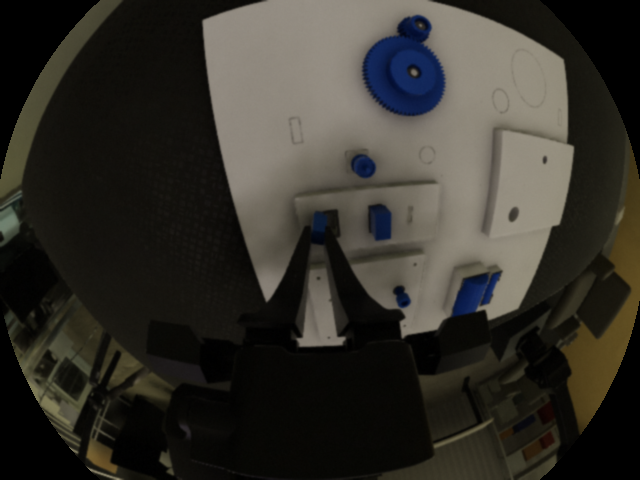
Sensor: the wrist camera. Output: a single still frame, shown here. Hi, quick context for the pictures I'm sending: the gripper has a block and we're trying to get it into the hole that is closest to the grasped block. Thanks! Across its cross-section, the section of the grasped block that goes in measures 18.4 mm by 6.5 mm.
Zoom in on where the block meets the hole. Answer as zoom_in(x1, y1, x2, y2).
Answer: zoom_in(260, 170, 360, 270)
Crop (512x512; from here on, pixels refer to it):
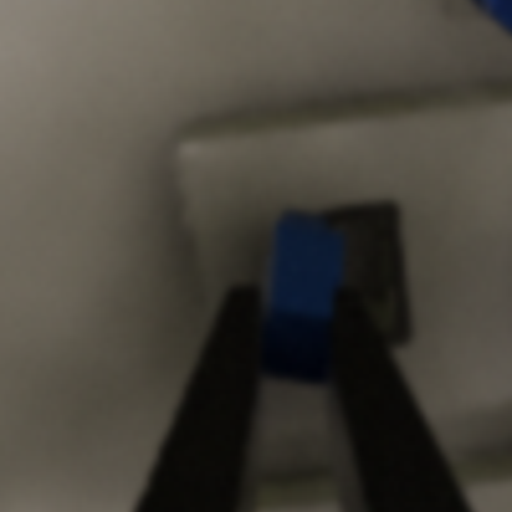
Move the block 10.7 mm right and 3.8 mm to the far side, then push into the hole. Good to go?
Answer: No. Twist the block 19.0° counterclockwise, as seen from its back end. Then make that move, and push it straight in.
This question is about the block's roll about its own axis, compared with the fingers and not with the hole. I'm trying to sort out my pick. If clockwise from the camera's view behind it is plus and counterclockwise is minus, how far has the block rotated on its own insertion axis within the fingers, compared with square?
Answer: 12.3°
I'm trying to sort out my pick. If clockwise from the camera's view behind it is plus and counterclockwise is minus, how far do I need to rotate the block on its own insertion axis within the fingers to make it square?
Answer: -12.3°
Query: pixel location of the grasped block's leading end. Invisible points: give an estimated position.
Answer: (292, 268)
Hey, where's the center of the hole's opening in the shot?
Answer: (365, 279)
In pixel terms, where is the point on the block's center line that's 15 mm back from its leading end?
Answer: (295, 311)
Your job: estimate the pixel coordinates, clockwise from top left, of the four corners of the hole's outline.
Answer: (333, 223), (384, 217), (396, 333), (348, 339)
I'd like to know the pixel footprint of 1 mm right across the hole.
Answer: 6.6
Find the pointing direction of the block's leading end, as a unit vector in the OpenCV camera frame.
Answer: [-0.04, -0.46, 0.89]
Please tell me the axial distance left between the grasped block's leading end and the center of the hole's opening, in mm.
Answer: 1.6
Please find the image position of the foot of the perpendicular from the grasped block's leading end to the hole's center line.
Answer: (366, 284)
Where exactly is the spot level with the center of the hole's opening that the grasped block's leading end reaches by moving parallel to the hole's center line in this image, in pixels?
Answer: (292, 264)
